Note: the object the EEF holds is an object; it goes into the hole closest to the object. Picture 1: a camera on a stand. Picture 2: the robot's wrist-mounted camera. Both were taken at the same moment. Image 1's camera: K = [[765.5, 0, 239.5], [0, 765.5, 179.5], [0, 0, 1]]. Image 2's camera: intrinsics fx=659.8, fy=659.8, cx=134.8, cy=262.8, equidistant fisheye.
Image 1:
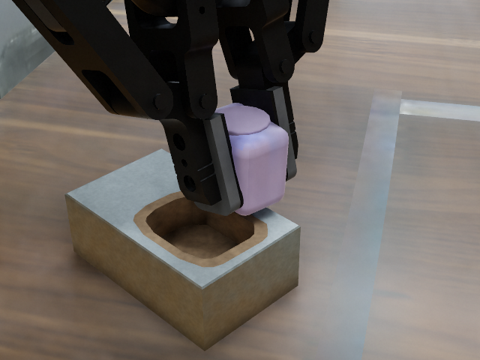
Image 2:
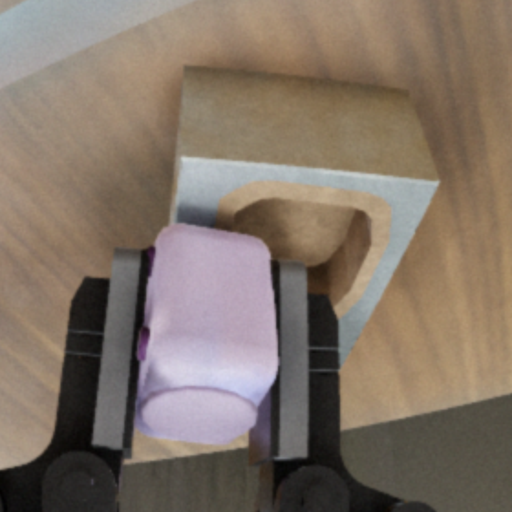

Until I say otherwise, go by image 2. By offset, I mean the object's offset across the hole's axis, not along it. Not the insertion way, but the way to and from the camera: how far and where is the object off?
5 mm too close to the camera
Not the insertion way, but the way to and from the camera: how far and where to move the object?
5 mm farther from the camera
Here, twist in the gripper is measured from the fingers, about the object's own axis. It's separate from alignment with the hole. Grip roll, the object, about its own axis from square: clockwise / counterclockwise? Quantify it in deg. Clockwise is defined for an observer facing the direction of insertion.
6° clockwise
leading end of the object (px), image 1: (239, 193)
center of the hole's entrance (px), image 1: (198, 224)
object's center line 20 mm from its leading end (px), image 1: (239, 149)
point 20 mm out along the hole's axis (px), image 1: (196, 180)
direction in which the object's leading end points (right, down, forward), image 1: [-0.01, 0.83, 0.56]
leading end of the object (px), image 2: (201, 271)
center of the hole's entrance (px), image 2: (294, 263)
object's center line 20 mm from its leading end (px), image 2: (200, 355)
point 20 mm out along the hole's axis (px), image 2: (301, 343)
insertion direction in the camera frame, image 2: [0.07, -0.79, 0.61]
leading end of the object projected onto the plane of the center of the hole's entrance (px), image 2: (201, 252)
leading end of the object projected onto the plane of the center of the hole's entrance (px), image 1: (239, 204)
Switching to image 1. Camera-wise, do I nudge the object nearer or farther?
nearer
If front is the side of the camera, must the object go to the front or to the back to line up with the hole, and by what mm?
To the front, 13 mm.
